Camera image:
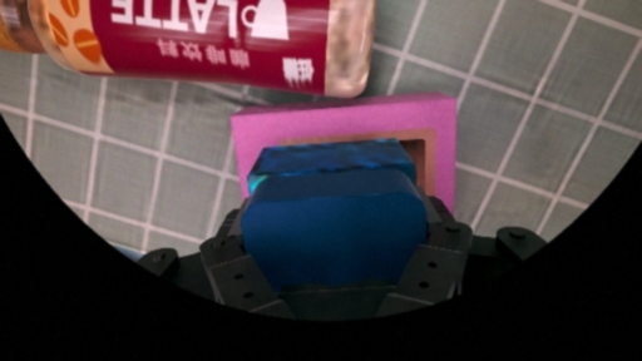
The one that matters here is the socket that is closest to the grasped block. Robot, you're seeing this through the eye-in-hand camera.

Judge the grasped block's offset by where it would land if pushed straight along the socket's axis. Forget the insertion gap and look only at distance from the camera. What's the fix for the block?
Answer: Move it away from the camera.
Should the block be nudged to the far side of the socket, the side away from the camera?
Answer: Yes
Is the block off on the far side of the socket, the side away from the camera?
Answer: No
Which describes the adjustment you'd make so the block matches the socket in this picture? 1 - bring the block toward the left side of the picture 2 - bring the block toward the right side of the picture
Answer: 2
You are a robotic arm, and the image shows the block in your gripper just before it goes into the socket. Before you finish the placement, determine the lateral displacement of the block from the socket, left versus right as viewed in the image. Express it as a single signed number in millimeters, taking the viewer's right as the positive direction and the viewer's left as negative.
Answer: -13.0 mm
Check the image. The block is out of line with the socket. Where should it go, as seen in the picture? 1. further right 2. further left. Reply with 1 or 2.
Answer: 1
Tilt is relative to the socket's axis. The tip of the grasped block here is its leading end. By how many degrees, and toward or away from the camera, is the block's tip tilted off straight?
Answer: 3 degrees, toward the camera.
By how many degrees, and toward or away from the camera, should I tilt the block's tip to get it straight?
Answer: 3 degrees, away from the camera.
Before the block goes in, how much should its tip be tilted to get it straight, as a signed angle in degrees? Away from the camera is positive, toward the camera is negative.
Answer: +3°
